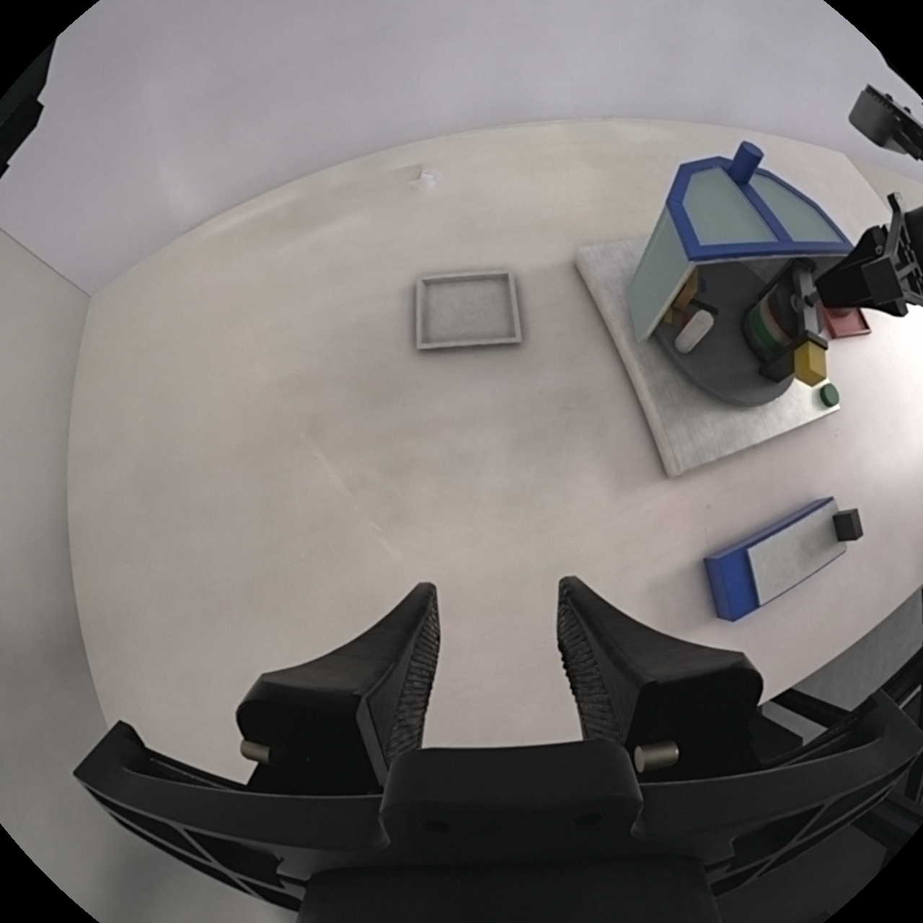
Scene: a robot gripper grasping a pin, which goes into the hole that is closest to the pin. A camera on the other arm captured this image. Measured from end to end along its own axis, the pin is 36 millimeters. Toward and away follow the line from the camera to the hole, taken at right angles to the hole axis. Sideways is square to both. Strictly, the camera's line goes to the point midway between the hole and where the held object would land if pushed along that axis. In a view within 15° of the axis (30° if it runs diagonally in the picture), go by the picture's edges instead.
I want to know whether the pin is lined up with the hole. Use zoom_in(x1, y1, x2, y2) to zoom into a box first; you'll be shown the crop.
zoom_in(760, 260, 860, 360)
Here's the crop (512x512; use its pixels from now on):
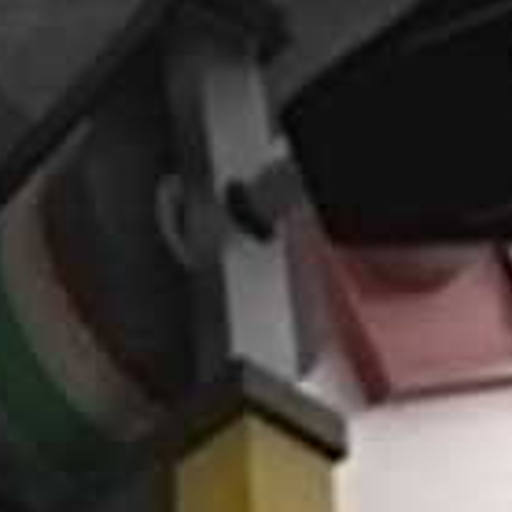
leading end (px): [258, 204]
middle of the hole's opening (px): [249, 210]
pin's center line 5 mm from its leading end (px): [280, 191]
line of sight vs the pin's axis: 58.7 deg
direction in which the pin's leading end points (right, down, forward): [-0.03, 0.11, 0.99]
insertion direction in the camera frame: [0.07, 0.21, 0.98]
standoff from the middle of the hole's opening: 0.23 cm
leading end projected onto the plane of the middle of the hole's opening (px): [250, 212]
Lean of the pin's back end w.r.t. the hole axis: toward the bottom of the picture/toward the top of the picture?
down
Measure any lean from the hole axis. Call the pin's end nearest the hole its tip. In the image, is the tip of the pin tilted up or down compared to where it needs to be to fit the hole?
up
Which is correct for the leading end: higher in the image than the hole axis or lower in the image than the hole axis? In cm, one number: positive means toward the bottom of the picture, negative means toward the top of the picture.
0.02
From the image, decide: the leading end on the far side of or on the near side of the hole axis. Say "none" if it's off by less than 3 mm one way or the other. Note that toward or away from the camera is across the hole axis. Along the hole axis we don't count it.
none
